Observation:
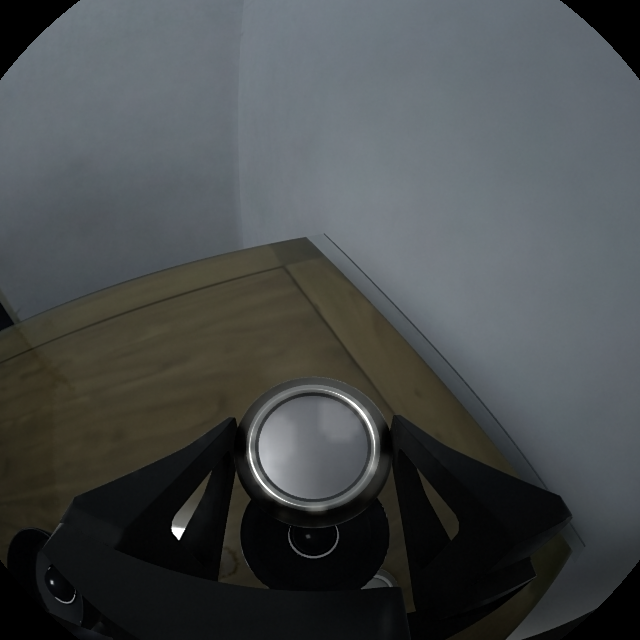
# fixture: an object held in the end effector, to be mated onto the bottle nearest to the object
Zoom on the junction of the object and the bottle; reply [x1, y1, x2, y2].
[180, 260, 560, 640]
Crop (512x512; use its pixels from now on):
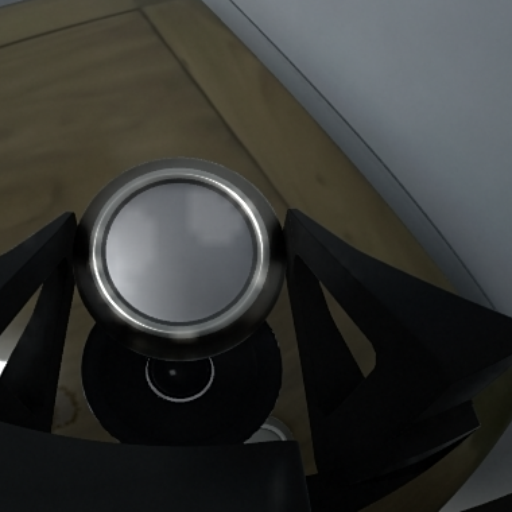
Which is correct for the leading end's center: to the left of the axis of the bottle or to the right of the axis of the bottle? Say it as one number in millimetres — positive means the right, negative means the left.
-1.8
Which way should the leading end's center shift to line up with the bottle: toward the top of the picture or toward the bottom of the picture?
down
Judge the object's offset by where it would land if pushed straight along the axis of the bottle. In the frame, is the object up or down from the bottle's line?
It's up from the line in the frame.
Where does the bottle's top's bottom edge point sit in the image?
(183, 463)
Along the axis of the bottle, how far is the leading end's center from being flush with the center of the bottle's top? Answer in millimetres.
Unclear when looking along the axis: probably 0 to 11 mm. A side view would help.
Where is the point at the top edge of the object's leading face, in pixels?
(180, 164)
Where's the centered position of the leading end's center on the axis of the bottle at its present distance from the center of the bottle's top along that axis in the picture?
(185, 370)
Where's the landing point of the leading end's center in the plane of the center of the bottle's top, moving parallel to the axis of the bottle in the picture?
(178, 263)
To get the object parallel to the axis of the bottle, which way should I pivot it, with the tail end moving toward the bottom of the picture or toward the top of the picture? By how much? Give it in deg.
6° up
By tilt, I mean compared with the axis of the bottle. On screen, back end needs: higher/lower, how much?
Higher, 6°
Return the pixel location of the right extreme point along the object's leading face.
(283, 255)
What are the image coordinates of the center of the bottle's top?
(183, 370)
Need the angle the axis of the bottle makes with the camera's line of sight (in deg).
4
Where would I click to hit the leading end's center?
(179, 257)
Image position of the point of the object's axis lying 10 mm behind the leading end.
(179, 251)
